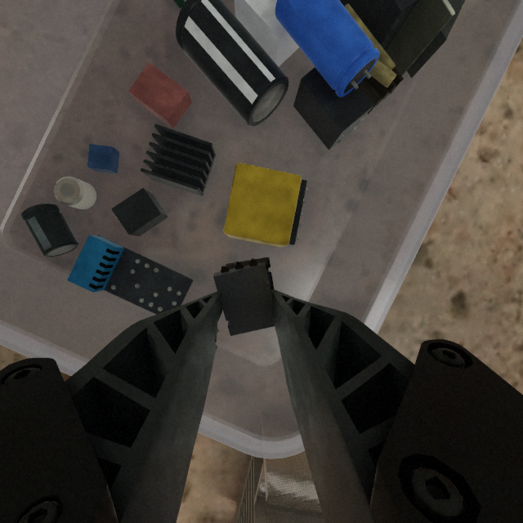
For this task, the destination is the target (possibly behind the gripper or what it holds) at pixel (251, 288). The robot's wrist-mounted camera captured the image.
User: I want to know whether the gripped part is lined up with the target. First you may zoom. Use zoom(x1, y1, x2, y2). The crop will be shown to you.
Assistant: zoom(170, 220, 300, 350)
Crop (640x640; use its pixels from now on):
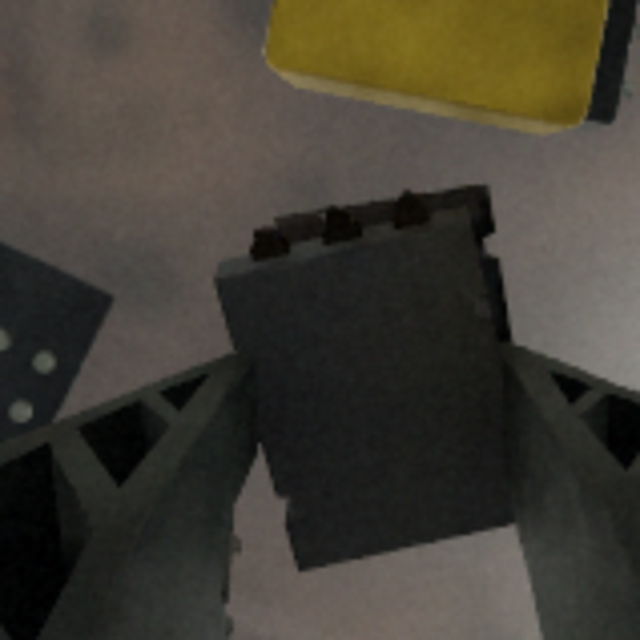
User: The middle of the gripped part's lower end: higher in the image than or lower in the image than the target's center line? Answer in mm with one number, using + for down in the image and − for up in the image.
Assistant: 1.5
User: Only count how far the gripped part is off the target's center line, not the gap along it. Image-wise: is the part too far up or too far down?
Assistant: Too far down
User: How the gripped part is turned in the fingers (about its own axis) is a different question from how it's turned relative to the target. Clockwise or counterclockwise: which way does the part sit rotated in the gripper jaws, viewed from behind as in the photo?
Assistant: Counterclockwise
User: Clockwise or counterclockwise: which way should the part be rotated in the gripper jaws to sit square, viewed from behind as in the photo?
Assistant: Clockwise
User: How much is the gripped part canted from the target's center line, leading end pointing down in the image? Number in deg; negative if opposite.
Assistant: -15
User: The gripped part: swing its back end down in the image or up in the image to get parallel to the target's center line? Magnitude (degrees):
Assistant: Up, 15°
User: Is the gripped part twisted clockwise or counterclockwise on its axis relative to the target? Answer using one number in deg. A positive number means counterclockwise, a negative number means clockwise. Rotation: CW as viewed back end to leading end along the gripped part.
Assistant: 4
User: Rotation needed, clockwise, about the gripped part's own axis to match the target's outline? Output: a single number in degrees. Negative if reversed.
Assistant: 4
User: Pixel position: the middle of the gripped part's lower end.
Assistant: (381, 378)
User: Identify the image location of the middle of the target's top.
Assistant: (403, 340)
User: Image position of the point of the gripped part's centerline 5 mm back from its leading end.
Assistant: (381, 406)
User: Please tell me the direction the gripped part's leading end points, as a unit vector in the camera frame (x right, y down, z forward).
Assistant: [-0.05, -0.28, 0.96]
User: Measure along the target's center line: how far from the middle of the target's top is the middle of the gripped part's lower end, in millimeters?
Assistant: Can't tell exactly when looking along the axis: about 5 to 18 mm. A look from the side would help.
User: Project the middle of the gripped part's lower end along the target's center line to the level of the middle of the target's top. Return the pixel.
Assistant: (382, 357)
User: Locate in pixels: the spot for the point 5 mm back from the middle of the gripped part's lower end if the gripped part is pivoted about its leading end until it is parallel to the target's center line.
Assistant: (380, 389)
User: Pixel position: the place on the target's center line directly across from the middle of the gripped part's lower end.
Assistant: (403, 359)
